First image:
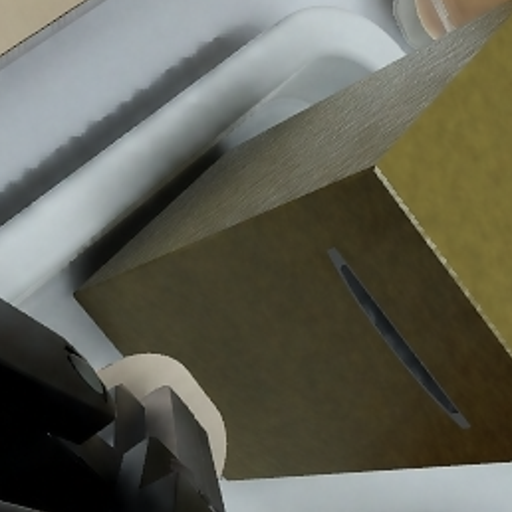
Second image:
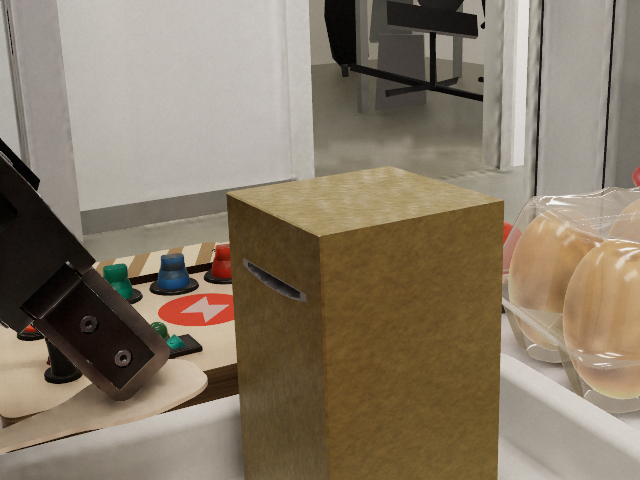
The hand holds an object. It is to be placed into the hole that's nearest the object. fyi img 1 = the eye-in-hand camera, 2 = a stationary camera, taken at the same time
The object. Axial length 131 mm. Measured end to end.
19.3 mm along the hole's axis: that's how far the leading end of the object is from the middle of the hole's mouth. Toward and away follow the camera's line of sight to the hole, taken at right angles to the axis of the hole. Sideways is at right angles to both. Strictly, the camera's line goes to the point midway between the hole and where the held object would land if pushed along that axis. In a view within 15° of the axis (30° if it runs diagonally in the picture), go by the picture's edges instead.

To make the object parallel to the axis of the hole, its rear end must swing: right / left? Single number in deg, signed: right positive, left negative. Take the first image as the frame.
4

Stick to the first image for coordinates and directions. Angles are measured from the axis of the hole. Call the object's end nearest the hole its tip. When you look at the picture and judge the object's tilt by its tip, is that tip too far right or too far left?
The tip is too far right.

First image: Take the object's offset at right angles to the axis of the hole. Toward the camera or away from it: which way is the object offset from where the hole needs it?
Away

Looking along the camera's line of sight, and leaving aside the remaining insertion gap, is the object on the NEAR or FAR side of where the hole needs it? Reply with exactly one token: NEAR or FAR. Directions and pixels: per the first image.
FAR

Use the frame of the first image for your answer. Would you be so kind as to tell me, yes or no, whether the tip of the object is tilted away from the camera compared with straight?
No

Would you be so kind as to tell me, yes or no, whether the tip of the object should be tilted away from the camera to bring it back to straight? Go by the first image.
Yes
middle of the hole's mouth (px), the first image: (395, 341)
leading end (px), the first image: (200, 389)
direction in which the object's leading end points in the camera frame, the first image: [0.63, -0.57, 0.53]
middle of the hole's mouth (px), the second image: (273, 282)
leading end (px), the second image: (201, 371)
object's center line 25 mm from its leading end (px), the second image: (118, 399)
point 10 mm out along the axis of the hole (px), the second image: (240, 289)
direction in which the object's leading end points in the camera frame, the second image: [0.88, -0.25, 0.41]
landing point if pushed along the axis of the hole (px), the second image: (260, 356)
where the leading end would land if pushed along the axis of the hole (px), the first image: (263, 317)

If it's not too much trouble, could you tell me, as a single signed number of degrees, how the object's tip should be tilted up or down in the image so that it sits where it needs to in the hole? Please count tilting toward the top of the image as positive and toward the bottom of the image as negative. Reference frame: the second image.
-4°

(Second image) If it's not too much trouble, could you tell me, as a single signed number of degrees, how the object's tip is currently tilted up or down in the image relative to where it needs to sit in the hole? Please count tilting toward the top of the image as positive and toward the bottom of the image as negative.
+4°

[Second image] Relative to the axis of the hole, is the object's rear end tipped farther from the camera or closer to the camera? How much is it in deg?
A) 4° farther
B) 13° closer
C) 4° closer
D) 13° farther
A

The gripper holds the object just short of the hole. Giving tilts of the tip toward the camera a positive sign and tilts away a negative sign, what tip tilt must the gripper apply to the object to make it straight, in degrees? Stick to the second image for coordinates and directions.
-4°
